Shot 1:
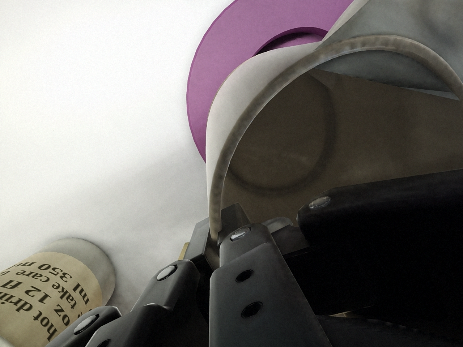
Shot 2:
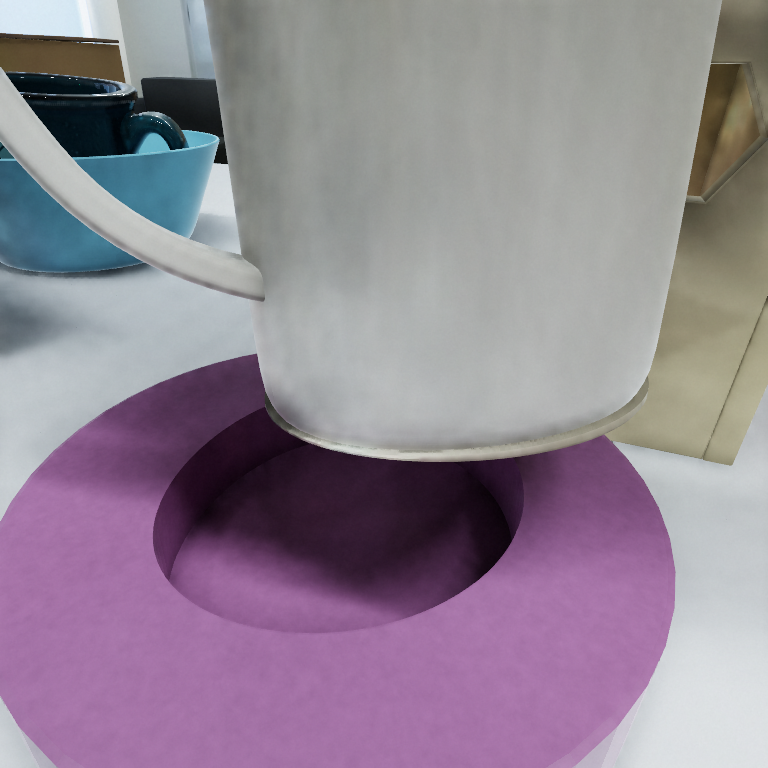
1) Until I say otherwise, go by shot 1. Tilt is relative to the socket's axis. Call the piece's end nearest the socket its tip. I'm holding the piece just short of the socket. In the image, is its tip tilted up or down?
Up

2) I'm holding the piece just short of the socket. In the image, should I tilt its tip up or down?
Down

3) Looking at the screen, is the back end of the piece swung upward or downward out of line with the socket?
downward

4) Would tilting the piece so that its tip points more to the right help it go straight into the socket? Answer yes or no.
yes

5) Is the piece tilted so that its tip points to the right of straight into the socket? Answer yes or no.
no

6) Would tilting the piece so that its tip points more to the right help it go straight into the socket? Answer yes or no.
yes

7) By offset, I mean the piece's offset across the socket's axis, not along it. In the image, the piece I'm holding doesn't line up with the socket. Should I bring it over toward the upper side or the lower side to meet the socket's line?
upper

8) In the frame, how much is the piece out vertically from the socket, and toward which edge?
14 mm, toward the bottom edge

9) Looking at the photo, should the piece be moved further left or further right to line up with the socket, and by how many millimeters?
Further right, 18 mm

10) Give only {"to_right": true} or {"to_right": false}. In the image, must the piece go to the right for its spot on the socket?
{"to_right": true}
